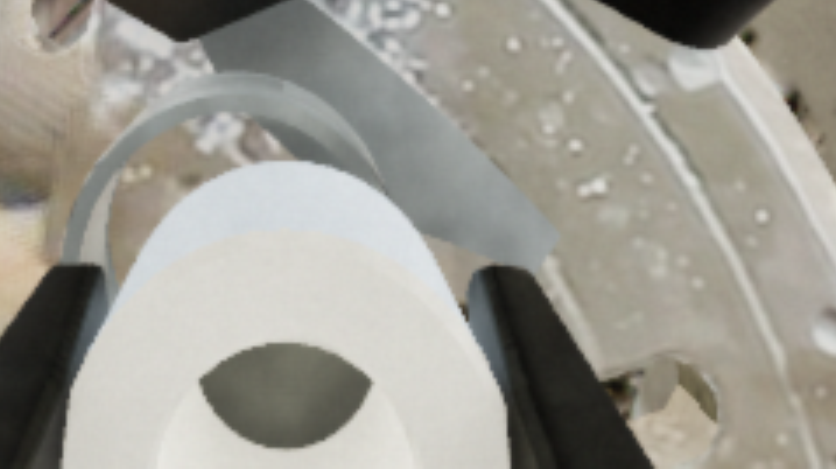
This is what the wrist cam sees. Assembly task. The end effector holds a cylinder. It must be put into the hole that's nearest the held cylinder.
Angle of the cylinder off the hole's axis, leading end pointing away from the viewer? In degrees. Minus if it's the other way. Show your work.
If it were straight, the cylinder would be seen about 18° from end-on
It's seen about 17° from end-on
Its rear end leans 18 - 17 = 1° toward the viewer, so its leading end points away from the viewer
So: 1

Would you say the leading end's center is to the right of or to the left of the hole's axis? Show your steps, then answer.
Leading end at (285, 338), hole at (231, 277)
Gap along the axis ≈ 9.4 mm
Pushed straight in, it lands at (285, 307)
Its miss has a component of 55.1 px to the right
Scale that way ≈ 8.85 px/mm
Offset = 55.1 / 8.85 = 6.2 mm
So: right

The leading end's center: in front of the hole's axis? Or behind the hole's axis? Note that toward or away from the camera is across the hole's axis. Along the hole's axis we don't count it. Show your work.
Leading end at (285, 338), hole at (231, 277)
Gap along the axis ≈ 9.4 mm
Pushed straight in, it lands at (285, 307)
Its miss has a component of 25.9 px away from the viewer
Scale that way ≈ 9.81 px/mm
Offset = 25.9 / 9.81 = 2.6 mm
So: behind

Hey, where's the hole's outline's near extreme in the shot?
(243, 112)

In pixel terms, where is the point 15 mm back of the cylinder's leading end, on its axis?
(285, 397)

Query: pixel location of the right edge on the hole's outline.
(386, 288)

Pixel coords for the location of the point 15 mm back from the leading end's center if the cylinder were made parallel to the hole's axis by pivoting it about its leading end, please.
(286, 400)

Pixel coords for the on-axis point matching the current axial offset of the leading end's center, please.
(227, 305)
